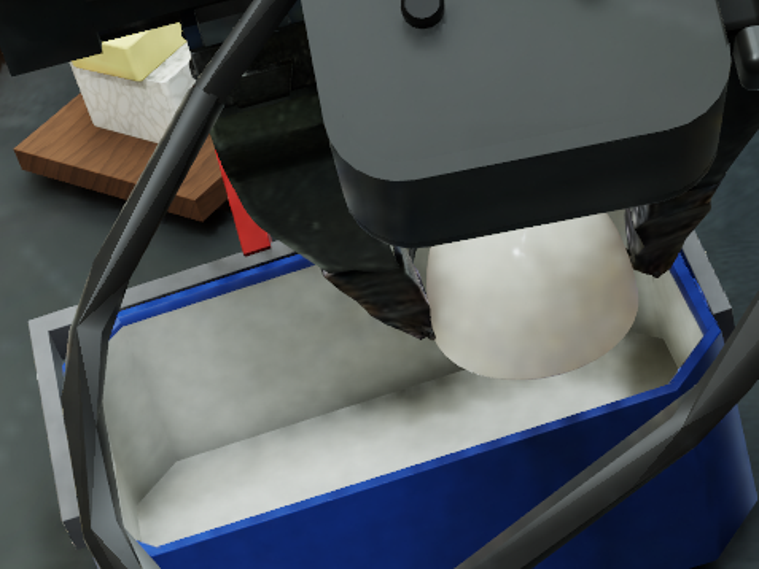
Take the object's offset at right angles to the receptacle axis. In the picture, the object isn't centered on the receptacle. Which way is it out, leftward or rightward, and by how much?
Rightward, 31 mm

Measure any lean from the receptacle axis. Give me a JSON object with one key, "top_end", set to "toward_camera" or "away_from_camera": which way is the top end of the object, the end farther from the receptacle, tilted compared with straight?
{"top_end": "toward_camera"}

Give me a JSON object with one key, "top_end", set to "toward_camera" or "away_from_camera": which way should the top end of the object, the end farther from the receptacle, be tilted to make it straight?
{"top_end": "away_from_camera"}

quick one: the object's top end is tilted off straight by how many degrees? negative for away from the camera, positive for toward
+2°

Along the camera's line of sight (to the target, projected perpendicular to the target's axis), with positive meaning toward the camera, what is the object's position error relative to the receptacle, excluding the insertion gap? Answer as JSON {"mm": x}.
{"mm": 8}

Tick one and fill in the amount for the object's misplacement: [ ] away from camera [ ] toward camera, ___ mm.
Toward camera, 8 mm

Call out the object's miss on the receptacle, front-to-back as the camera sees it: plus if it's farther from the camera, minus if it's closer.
-8 mm

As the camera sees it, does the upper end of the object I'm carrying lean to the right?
Yes
